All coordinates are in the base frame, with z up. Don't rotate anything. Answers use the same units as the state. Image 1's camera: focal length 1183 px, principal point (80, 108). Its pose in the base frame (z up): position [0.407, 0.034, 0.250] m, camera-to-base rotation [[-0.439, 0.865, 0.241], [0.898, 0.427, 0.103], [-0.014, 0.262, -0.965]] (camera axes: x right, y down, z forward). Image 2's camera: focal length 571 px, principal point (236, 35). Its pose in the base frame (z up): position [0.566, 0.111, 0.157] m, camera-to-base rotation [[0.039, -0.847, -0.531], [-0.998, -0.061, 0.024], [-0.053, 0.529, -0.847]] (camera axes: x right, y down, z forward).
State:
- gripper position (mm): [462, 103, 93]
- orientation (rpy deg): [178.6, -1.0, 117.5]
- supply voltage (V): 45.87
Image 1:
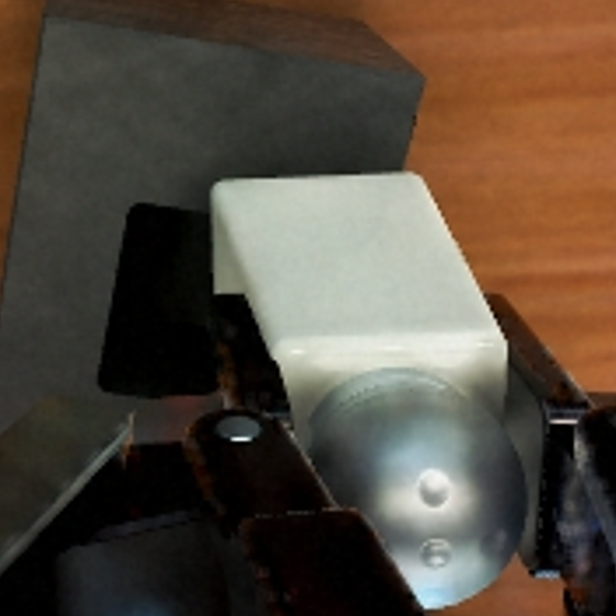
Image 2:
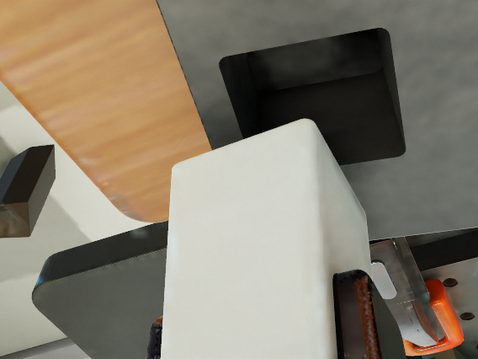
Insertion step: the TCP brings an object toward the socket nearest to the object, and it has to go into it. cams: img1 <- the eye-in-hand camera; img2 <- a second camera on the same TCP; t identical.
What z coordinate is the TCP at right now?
93 mm
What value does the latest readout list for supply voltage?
45.87 V
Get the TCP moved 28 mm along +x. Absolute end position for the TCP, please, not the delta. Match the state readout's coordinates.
[490, 103, 93]
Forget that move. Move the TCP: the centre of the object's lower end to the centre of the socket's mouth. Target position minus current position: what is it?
[18, -9, -9]
